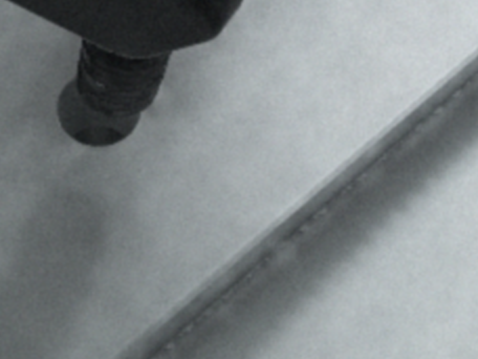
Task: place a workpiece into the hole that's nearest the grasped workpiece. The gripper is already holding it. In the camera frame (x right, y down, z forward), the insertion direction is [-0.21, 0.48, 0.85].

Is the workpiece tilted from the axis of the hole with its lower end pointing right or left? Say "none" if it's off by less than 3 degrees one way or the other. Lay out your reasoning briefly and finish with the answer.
Lower end at [117, 82]
10 mm back along its center line: [131, 28]
If it were straight, that would be at [121, 28]
The difference has a component of 10.3 px right
At about 11.35 px/mm, that's 10.3 / 11.35 = 0.9 mm
Its top leans asin(0.9 / 10) = 5° that way, so its lower end points left
So: left
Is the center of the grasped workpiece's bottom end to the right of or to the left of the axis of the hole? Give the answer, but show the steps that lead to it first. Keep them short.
Lower end at [117, 82], hole at [99, 108]
Gap along the axis ≈ 8.9 mm
Pushed straight in, it lands at [115, 121]
Its miss has a component of 16.4 px right
Scale that way ≈ 9.22 px/mm
Offset = 16.4 / 9.22 = 1.8 mm
So: right
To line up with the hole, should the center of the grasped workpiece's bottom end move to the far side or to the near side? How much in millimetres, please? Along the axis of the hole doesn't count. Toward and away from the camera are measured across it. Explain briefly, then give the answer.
Lower end at [117, 82], hole at [99, 108]
Gap along the axis ≈ 8.9 mm
Pushed straight in, it lands at [115, 121]
Its miss has a component of 13.2 px to the near side
Scale that way ≈ 8.07 px/mm
Offset = 13.2 / 8.07 = 1.6 mm
So: far side, 1.6 mm
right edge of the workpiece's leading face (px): [158, 86]
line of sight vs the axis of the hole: 27 degrees
